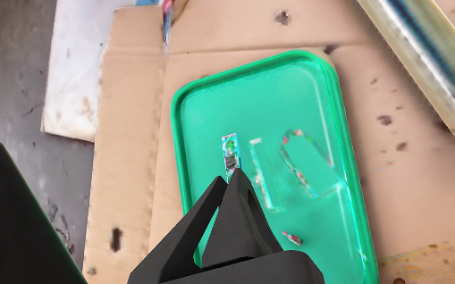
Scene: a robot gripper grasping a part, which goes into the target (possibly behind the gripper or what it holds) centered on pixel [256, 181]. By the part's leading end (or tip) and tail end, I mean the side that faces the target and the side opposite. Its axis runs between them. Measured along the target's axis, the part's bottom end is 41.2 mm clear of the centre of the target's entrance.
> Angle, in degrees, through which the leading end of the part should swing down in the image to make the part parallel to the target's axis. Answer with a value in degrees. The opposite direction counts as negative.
-16.9
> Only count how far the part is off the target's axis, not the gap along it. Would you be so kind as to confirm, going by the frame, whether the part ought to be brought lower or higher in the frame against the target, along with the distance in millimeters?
Lower, 8.6 mm
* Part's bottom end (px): (236, 175)
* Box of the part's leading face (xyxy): [222, 133, 252, 222]
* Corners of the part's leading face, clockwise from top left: (222, 138), (237, 133), (252, 218), (234, 222)
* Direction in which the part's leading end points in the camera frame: [0.47, 0.31, 0.83]
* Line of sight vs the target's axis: 17.5°
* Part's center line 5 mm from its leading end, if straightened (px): (233, 176)
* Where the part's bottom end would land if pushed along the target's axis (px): (254, 171)
